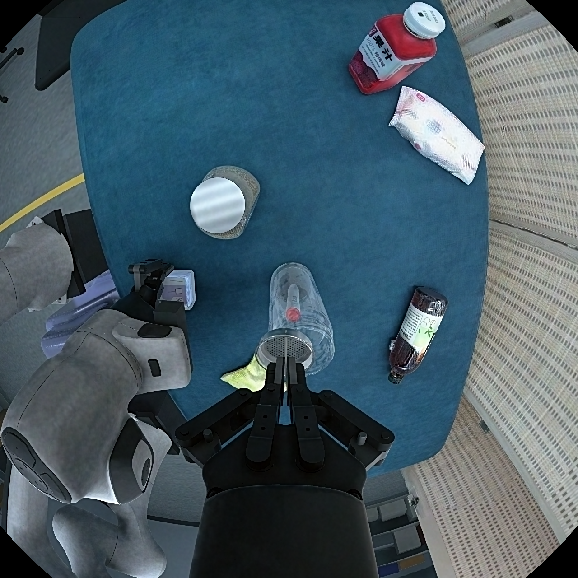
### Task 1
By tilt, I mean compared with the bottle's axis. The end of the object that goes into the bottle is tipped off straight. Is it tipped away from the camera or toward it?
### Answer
toward
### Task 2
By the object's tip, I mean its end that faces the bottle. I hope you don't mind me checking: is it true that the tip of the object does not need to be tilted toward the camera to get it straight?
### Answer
Yes
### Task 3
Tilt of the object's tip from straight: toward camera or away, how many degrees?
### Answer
Toward, 9°
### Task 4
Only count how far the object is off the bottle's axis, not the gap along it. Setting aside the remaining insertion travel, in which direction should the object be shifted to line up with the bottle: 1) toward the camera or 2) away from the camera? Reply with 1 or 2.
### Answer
2
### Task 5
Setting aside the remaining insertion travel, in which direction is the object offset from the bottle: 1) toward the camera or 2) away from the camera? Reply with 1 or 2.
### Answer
1
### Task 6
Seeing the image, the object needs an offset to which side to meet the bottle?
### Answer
The right
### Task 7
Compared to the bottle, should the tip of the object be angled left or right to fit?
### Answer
Left.
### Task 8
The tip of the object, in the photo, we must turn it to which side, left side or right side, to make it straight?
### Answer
left
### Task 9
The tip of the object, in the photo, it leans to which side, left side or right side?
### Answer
right
